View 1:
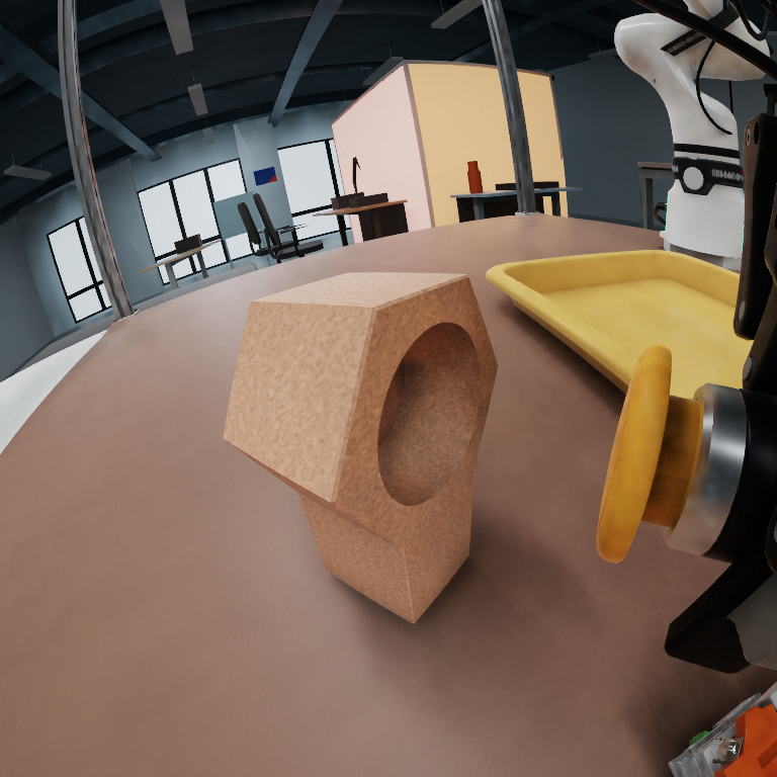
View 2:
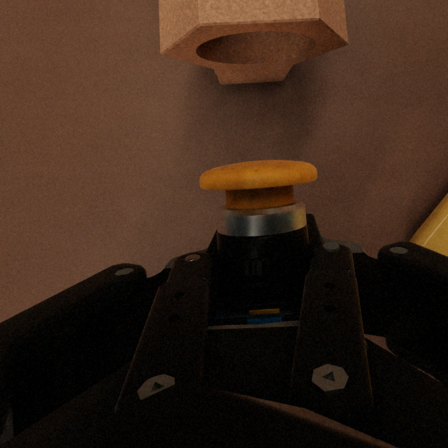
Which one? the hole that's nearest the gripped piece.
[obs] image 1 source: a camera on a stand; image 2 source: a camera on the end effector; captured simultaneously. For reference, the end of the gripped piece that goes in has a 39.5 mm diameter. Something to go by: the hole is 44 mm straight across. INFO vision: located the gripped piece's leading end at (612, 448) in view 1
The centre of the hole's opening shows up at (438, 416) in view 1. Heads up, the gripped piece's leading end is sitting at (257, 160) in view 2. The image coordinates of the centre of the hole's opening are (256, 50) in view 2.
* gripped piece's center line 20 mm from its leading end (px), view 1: (712, 470)
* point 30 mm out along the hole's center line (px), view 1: (563, 450)
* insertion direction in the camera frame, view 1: [-0.78, -0.19, 0.60]
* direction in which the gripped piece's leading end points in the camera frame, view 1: [-0.77, -0.17, 0.61]
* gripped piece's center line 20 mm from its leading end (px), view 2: (261, 221)
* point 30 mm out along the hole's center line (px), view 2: (261, 131)
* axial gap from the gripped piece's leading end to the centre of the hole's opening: 40.0 mm
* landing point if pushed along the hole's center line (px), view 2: (249, 46)
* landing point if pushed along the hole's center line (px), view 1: (432, 403)

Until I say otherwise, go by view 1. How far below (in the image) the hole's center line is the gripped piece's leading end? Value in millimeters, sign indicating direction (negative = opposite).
-2.6

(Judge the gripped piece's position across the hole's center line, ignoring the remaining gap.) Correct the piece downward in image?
Yes

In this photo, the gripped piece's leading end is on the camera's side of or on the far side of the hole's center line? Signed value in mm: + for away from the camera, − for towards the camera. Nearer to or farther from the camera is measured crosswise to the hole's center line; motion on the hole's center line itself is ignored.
-4.7

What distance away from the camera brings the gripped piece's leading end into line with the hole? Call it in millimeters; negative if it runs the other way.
+4.7

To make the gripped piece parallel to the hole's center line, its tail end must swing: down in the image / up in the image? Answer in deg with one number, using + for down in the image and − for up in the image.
+1

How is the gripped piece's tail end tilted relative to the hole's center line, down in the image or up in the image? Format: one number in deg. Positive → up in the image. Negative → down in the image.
+1

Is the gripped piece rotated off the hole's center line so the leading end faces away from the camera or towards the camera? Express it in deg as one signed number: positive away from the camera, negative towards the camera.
+1

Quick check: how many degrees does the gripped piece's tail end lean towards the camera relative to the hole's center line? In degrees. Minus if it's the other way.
+1

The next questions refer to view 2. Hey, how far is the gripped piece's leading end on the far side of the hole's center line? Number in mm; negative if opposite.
-4.9

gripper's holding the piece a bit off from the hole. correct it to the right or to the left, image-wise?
to the right

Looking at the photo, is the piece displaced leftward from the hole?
Yes
